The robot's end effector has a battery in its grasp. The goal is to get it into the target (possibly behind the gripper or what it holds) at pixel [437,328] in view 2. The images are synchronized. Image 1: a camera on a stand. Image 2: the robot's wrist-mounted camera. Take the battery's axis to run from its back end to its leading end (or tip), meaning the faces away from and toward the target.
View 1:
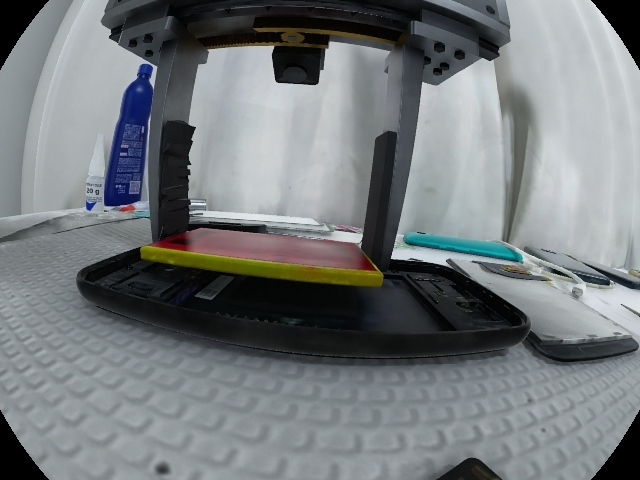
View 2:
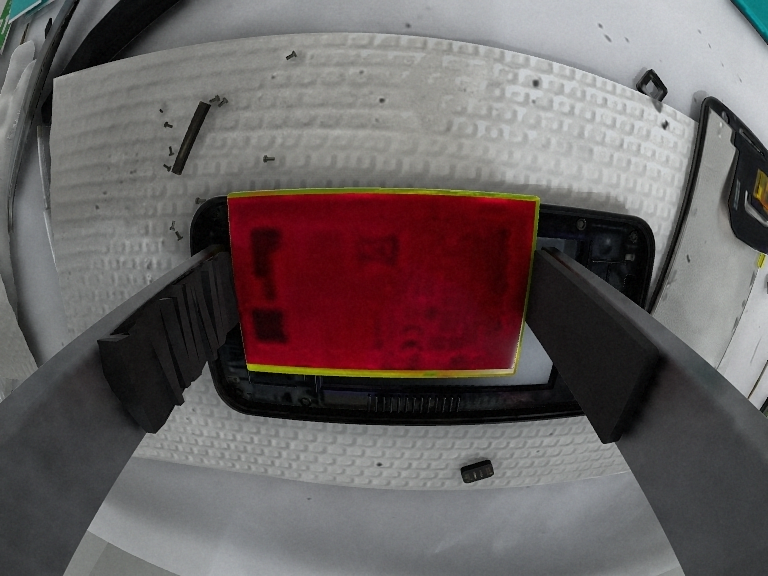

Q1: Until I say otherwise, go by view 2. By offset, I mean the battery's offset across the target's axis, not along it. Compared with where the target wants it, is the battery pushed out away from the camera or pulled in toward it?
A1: Pulled in
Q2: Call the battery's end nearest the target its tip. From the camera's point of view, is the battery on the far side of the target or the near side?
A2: The near side
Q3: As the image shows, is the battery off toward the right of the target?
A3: No
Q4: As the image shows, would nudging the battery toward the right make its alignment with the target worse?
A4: No
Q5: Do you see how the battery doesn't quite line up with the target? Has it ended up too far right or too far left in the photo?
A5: It's ended up too far left.
